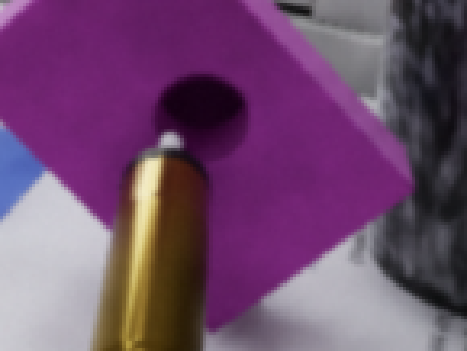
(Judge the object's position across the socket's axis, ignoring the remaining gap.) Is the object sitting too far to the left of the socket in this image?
Yes

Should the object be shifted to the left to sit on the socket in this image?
No

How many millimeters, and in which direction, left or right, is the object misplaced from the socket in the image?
6.2 mm, left

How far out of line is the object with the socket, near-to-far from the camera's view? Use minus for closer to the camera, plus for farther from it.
+6.1 mm

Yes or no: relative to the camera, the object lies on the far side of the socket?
Yes

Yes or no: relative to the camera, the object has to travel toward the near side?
Yes

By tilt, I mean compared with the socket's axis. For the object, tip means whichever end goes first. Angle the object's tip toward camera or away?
away

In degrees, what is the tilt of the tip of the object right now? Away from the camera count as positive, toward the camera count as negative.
-3°
